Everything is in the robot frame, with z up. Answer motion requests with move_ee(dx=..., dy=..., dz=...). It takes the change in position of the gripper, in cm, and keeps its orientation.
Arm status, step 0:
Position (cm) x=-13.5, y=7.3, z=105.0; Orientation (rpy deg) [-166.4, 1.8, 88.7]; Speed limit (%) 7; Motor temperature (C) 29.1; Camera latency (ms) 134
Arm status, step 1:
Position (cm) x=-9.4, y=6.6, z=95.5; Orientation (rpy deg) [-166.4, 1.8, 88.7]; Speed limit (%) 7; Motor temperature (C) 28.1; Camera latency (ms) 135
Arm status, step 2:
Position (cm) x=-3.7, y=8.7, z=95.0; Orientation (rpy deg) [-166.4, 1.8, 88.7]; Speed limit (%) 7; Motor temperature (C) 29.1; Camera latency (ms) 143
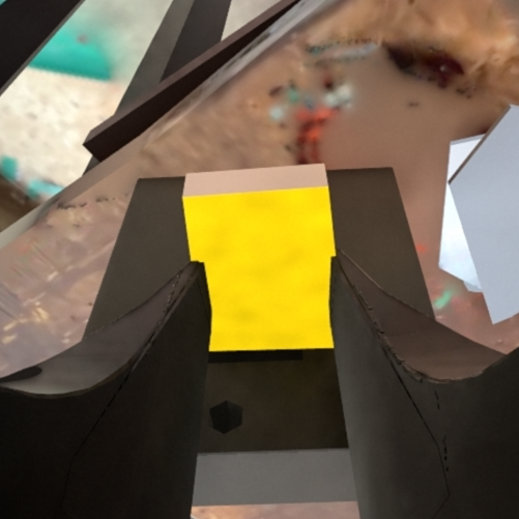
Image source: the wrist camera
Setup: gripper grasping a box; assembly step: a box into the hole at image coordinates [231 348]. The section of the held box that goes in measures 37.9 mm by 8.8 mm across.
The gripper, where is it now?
x=-3.7, y=8.7, z=95.0
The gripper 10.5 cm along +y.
move_ee(dx=0.0, dy=10.5, dz=0.0)
